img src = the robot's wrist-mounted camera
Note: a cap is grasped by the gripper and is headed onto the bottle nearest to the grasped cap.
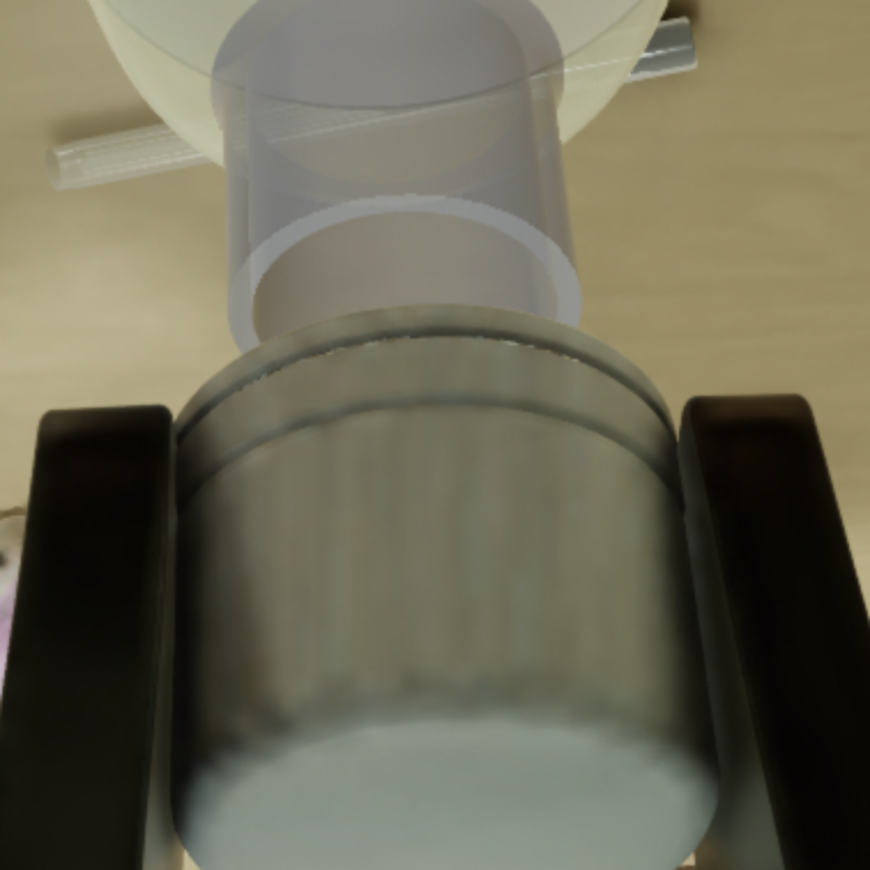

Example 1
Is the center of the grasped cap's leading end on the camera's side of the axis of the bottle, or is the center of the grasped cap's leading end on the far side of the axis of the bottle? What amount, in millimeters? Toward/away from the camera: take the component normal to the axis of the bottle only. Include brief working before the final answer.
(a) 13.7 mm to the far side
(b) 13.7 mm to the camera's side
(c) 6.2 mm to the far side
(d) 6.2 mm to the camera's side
Leading end at (418, 460), bottle at (406, 315)
Gap along the axis ≈ 16.4 mm
Pushed straight on, it lands at (406, 258)
Its miss has a component of 57.3 px towards the camera
Scale that way ≈ 9.3 px/mm
Offset = 57.3 / 9.3 = 6.2 mm
Final answer: d

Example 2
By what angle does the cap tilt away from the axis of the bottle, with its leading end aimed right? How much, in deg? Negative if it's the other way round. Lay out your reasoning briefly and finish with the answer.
Leading end at (418, 460)
20 mm back along its center line: (434, 766)
If it were straight, that would be at (436, 768)
The difference has a component of 1.4 px left
At about 18.46 px/mm, that's 1.4 / 18.46 = 0.1 mm
Its tail end leans asin(0.1 / 20) = 0° that way
Final answer: 0

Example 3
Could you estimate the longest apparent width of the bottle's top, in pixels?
354

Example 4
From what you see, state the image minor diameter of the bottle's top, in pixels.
223

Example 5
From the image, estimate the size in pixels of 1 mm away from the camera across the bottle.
9.0
